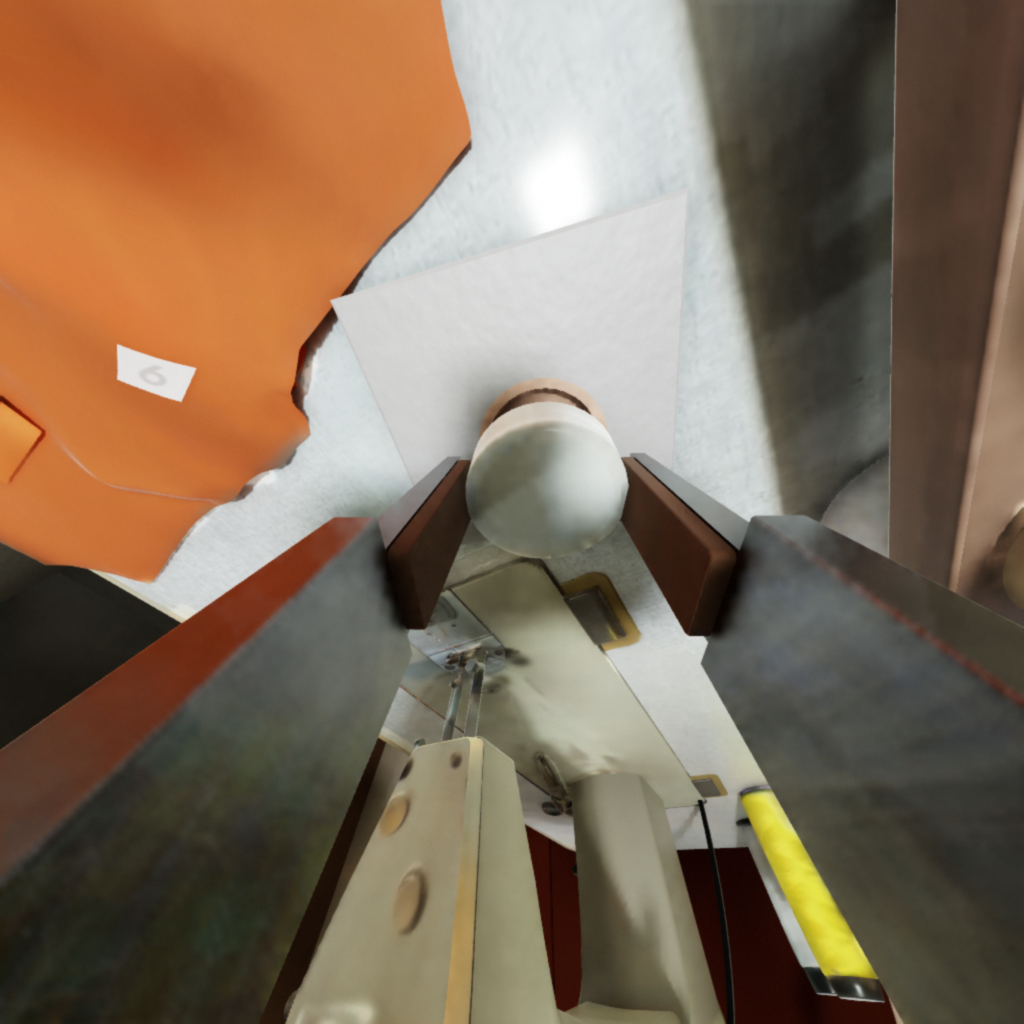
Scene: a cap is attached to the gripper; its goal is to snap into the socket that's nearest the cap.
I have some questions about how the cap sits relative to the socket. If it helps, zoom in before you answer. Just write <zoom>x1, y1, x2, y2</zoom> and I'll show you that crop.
<zoom>420, 280, 690, 550</zoom>
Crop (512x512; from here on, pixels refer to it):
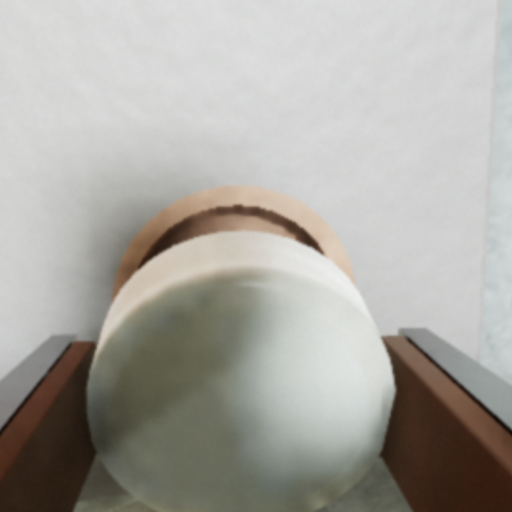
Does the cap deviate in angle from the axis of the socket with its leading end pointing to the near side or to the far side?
near side
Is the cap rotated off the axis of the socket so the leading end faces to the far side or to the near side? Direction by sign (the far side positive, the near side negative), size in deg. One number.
-6.0
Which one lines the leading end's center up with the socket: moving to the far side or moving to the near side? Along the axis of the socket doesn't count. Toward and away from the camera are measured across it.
far side
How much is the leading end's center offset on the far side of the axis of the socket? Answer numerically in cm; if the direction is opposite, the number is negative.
-0.42
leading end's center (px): (233, 363)
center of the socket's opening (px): (232, 316)
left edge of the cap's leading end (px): (103, 375)
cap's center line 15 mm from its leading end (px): (237, 420)
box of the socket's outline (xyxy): [128, 206, 338, 406]
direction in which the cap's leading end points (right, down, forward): [0.04, -0.62, 0.78]
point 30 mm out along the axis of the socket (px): (237, 381)
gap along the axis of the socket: 3.18 cm
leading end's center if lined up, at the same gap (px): (237, 387)
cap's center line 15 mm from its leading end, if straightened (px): (236, 411)
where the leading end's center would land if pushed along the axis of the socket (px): (228, 296)
